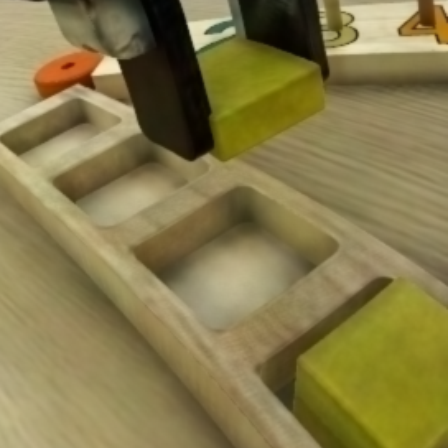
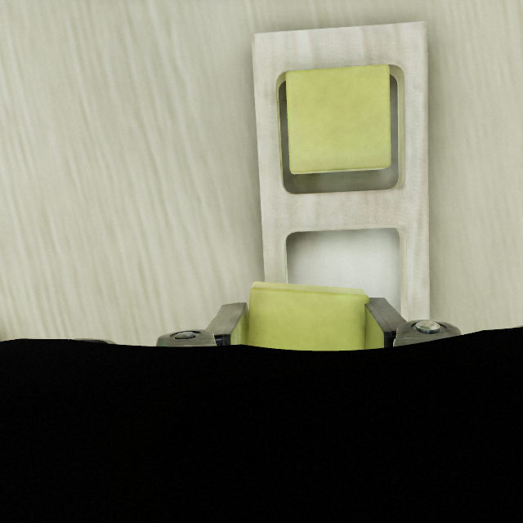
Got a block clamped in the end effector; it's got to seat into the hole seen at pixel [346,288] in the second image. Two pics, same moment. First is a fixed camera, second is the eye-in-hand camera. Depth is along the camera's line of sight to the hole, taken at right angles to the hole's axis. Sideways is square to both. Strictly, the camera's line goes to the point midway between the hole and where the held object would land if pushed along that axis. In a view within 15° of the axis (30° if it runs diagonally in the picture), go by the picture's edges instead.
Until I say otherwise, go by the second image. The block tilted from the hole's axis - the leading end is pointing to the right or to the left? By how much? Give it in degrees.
1° left
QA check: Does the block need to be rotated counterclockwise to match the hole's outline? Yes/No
Yes
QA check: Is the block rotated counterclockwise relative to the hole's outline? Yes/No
No
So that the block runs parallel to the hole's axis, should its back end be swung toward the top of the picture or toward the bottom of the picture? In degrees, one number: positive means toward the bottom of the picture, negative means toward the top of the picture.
0
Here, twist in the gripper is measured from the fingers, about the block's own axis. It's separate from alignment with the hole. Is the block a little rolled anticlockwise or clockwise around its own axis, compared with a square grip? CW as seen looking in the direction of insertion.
clockwise
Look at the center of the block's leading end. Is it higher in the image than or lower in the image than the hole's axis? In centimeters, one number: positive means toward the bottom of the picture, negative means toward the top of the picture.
1.01
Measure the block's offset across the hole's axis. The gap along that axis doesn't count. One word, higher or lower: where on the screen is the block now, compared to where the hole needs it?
lower
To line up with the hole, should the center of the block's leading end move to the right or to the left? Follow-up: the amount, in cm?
1.37 cm right
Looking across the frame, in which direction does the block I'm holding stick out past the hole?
To the left.
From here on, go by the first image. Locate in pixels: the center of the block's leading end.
(238, 113)
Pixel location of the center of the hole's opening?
(233, 247)
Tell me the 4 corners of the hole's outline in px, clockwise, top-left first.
(127, 249), (243, 181), (345, 245), (216, 335)
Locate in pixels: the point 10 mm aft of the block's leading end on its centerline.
(229, 73)
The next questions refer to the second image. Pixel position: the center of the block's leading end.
(304, 338)
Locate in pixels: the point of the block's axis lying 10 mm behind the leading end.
(305, 349)
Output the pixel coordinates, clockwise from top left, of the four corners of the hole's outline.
(283, 232), (407, 226), (408, 343), (288, 346)
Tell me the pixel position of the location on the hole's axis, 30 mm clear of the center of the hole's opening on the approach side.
(356, 308)
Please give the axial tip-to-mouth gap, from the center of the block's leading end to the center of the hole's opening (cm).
2.53
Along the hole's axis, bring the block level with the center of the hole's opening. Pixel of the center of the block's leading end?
(304, 317)
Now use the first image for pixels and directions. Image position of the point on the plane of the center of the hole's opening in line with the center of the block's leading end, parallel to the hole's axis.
(252, 204)
